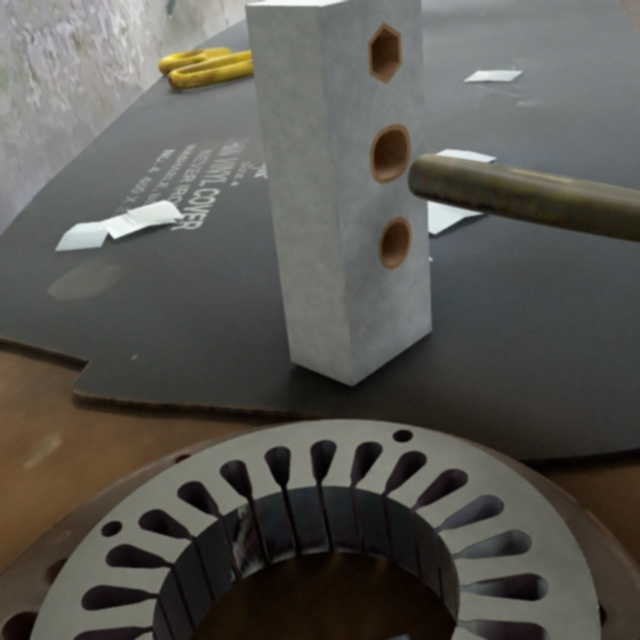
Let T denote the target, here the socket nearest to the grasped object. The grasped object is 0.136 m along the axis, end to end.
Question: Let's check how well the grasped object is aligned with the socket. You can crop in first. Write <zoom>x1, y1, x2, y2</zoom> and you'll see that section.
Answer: <zoom>300, 50, 550, 300</zoom>
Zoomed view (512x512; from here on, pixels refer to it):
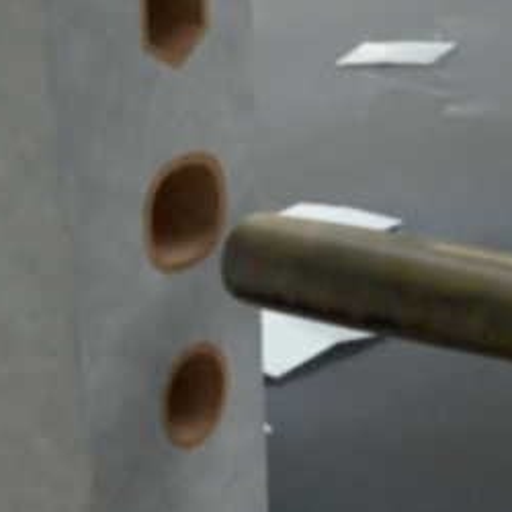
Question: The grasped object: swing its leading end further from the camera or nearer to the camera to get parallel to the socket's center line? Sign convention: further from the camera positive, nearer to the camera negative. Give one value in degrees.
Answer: 1
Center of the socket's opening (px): (185,213)
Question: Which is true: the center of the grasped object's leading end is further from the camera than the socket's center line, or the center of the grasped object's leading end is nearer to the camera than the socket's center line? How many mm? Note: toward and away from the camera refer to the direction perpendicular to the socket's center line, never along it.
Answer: Further, 3.9 mm
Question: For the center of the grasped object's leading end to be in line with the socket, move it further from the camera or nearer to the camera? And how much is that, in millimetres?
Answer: Nearer, 3.9 mm
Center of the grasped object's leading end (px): (239,255)
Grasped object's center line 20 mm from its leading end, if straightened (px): (376,279)
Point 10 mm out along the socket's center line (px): (250,223)
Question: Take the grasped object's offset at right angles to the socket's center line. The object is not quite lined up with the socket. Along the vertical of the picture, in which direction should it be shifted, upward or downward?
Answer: Upward
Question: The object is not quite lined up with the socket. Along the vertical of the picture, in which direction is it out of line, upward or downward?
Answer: Downward
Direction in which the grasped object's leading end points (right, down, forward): [-0.74, -0.27, 0.62]
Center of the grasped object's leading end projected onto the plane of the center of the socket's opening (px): (198,248)
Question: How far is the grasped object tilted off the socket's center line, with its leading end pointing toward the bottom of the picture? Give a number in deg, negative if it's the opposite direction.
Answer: -1
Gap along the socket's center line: 6.5 mm
